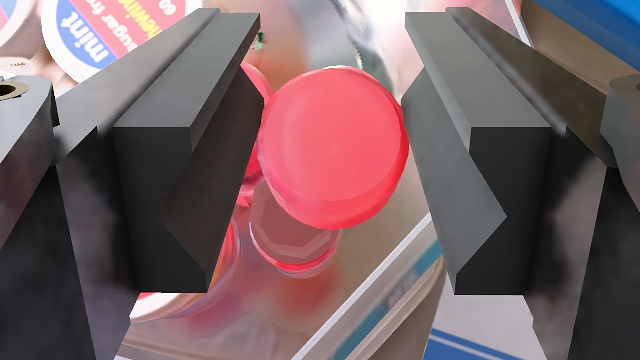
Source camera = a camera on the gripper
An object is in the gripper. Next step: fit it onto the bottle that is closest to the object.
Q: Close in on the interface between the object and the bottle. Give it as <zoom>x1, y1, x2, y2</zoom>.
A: <zoom>230, 20, 510, 300</zoom>
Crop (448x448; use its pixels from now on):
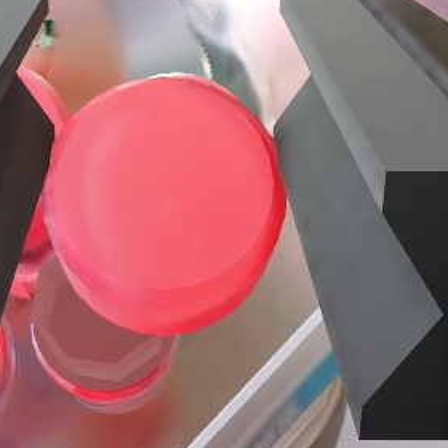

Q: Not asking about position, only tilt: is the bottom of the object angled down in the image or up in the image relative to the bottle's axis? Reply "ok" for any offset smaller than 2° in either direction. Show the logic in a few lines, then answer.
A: Bottom at [163, 228]
20 mm back along its center line: [164, 181]
If it were straight, that would be at [167, 188]
The difference has a component of 7.4 px up in the image
At about 8.47 px/mm, that's 7.4 / 8.47 = 0.9 mm
Its top leans asin(0.9 / 20) = 3° that way, so its bottom points down in the image
Final answer: Down

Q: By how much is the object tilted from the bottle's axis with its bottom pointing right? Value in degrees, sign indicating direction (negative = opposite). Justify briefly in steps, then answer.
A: Bottom at [163, 228]
20 mm back along its center line: [164, 181]
If it were straight, that would be at [167, 188]
The difference has a component of 3.4 px left
At about 8.78 px/mm, that's 3.4 / 8.78 = 0.4 mm
Its top leans asin(0.4 / 20) = 1° that way, so its bottom points right
Final answer: 1

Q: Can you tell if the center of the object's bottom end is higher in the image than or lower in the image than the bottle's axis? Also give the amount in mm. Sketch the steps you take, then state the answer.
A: Bottom at [163, 228], bottle at [100, 303]
Gap along the axis ≈ 34.4 mm
Pushed straight on, it lands at [159, 275]
Its miss has a component of 28.2 px up in the image
Scale that way ≈ 5.89 px/mm
Offset = 28.2 / 5.89 = 4.8 mm
Final answer: 4.8 mm higher

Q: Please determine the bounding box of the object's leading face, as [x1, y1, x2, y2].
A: [56, 128, 271, 334]

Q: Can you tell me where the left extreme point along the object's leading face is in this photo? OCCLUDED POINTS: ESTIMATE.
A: [55, 229]

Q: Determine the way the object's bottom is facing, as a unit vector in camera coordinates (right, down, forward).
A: [0.02, 0.24, 0.97]

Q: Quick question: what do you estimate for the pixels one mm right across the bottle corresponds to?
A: 6.0

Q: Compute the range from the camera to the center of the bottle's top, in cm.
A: 16.5 cm
